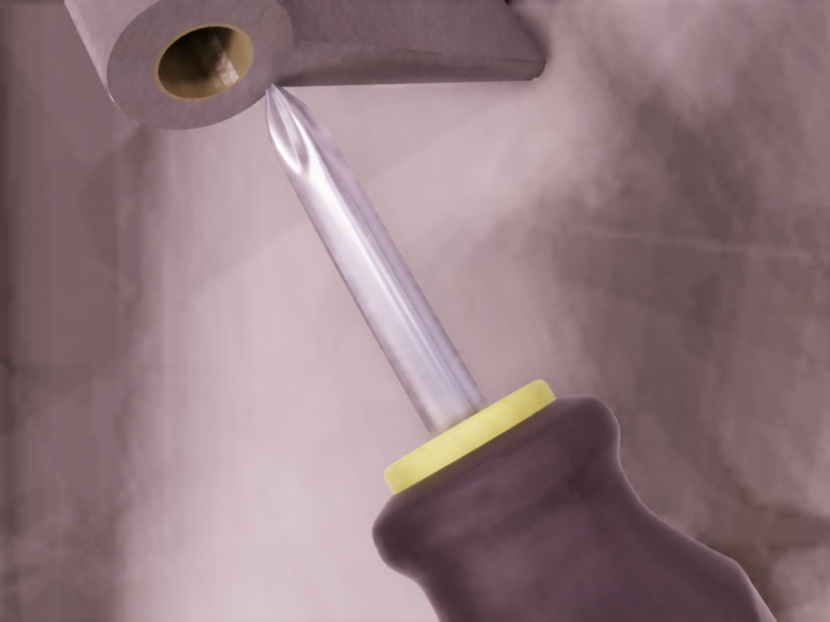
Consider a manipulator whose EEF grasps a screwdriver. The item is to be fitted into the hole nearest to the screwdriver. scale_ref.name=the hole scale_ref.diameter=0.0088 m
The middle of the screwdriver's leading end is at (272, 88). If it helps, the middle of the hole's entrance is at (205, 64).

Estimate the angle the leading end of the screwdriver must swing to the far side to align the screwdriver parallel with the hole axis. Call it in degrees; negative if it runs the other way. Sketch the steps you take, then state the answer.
Leading end at (272, 88)
50 mm back along its center line: (523, 537)
If it were straight, that would be at (525, 541)
The difference has a component of 4.0 px to the far side
At about 1.39 px/mm, that's 4.0 / 1.39 = 2.9 mm
Its tail end leans asin(2.9 / 50) = 3° that way, so its leading end points to the near side
=> 3
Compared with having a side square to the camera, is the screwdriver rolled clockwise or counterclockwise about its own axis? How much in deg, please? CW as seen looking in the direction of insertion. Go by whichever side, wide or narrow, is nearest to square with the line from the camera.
27° counterclockwise
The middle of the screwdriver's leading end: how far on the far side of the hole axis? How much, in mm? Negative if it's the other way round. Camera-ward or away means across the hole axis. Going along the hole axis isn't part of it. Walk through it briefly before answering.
Leading end at (272, 88), hole at (205, 64)
Gap along the axis ≈ 0.8 mm
Pushed straight in, it lands at (269, 82)
Its miss has a component of 45.2 px to the far side
Scale that way ≈ 6.87 px/mm
Offset = 45.2 / 6.87 = 6.6 mm
=> 6.6
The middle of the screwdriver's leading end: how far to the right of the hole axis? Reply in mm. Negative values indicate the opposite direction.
4.6
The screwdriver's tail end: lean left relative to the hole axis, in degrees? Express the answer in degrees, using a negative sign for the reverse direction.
0
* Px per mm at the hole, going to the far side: 7.6
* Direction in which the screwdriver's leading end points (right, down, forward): [-0.48, -0.85, 0.19]
